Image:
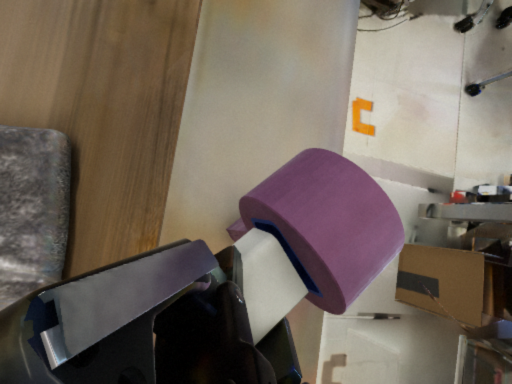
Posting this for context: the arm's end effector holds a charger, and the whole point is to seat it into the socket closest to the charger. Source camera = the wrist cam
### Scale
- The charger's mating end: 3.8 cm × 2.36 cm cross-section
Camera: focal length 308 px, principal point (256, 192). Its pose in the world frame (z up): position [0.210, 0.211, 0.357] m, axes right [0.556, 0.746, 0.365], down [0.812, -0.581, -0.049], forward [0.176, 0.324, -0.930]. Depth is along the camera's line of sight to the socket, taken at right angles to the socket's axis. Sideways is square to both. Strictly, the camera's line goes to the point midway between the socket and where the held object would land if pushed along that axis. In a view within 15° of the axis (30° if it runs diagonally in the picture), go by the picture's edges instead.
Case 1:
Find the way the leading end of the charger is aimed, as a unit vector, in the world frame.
[0.00, 1.00, 0.01]
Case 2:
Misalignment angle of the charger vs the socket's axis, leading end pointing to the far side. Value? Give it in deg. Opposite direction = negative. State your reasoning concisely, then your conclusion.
If it were straight, the charger would be seen about 75° from end-on
It's seen about 76° from end-on
Its back end leans 76 - 75 = 1° to the far side, so its leading end points to the near side
So: -1
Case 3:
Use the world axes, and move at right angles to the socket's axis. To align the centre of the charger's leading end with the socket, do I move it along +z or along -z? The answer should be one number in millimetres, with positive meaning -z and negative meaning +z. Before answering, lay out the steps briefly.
Move toward the bottom of the picture ≈ 0.3 mm, along [0.92, 0.00, 0.40]
Move to the far side ≈ 0.1 mm, along [0.40, 0.00, -0.92]
z: 0.3 × 0.4 + 0.1 × -0.92 = 0.0 mm
So: 0.0
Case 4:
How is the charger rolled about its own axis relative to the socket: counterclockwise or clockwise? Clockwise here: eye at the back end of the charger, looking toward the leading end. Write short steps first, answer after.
Across its leading end, its midline runs from (262, 229) to (299, 286)
Matched to the socket, that would run from (260, 229) to (301, 287)
So it's rolled about 6° clockwise
So: clockwise
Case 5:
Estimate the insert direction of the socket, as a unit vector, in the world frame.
[0.00, 1.00, 0.00]
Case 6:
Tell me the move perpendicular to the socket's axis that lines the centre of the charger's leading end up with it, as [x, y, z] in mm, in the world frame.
[0.3, 0.0, 0.0]
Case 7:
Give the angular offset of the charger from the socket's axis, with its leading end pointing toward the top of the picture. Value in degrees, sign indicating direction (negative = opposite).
0
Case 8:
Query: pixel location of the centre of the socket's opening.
(285, 256)
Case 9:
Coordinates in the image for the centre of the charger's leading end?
(281, 259)
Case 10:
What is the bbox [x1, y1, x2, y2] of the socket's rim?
[252, 221, 322, 295]
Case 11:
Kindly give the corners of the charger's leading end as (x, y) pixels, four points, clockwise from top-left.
(252, 225), (274, 234), (312, 295), (287, 279)
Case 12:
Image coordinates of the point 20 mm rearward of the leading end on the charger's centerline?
(250, 286)
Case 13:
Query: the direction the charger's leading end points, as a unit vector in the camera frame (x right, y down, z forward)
[0.75, -0.58, 0.31]
